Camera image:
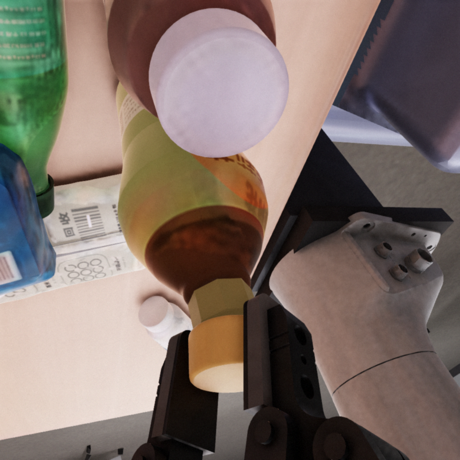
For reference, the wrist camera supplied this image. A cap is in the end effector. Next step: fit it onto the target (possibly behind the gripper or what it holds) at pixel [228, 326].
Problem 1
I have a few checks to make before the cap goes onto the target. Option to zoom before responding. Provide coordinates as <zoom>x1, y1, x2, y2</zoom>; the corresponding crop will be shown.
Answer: <zoom>160, 290, 280, 410</zoom>
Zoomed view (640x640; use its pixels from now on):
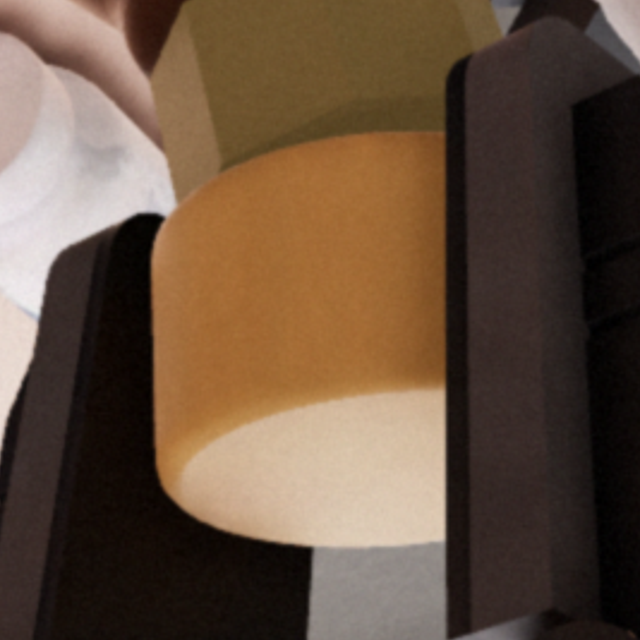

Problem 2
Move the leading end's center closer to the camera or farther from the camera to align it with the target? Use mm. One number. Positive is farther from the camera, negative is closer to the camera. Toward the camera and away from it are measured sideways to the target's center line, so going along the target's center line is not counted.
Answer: 0.3

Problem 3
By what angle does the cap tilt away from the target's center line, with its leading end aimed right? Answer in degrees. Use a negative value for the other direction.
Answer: 11

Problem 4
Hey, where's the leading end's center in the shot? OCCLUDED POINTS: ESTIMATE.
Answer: [379, 233]

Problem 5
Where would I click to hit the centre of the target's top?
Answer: [365, 191]

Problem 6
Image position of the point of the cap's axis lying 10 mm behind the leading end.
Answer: [389, 377]

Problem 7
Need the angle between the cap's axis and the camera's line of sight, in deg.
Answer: 65

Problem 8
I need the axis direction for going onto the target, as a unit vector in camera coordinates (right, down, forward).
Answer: [-0.26, -0.72, 0.65]

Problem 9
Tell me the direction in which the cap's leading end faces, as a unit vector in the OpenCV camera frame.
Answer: [-0.07, -0.75, 0.66]

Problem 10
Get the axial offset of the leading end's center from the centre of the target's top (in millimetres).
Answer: 3.4

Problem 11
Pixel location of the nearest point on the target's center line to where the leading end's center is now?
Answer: [378, 235]

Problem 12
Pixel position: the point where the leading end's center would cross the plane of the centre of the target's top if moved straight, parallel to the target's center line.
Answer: [365, 188]

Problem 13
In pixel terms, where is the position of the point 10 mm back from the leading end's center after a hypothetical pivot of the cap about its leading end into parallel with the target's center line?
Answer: [419, 371]
